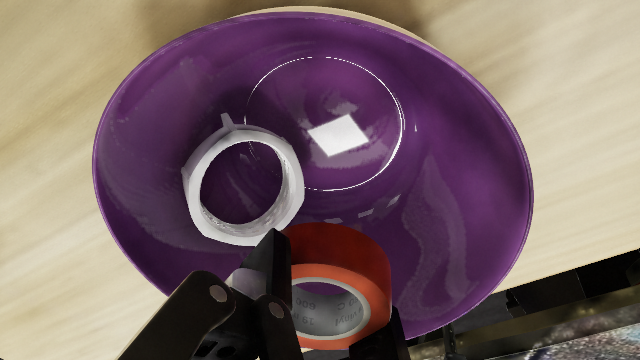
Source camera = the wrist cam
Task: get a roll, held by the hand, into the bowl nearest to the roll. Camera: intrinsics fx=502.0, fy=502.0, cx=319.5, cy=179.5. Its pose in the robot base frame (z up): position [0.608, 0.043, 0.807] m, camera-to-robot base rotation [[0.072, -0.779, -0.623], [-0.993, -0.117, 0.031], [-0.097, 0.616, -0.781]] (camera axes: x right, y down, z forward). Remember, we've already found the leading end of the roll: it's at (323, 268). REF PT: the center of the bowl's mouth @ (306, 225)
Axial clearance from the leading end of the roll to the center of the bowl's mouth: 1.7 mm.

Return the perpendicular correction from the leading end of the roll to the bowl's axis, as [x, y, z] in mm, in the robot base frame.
[20.2, 8.0, 0.0]

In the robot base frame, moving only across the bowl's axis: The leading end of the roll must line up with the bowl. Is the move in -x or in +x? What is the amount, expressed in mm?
20.2 mm +x

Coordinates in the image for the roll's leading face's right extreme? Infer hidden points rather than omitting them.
(389, 278)

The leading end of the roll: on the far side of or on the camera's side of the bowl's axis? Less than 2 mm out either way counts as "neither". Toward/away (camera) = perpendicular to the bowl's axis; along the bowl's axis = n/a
Far side

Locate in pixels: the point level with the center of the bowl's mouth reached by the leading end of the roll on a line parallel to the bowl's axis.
(323, 265)

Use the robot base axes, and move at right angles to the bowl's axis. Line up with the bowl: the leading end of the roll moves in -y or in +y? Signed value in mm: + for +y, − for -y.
8.0

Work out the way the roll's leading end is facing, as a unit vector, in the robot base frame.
[0.02, 0.01, -1.00]

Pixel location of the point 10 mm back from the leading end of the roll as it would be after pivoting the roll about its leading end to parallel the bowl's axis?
(321, 289)

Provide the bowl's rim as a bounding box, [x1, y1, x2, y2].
[97, 18, 527, 348]

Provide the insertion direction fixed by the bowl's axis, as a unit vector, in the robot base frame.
[0.00, 0.00, -1.00]

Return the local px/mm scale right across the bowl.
2.8

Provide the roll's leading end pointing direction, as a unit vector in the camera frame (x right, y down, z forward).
[0.09, -0.63, 0.77]

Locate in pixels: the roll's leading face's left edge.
(257, 259)

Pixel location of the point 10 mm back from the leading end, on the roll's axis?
(321, 289)
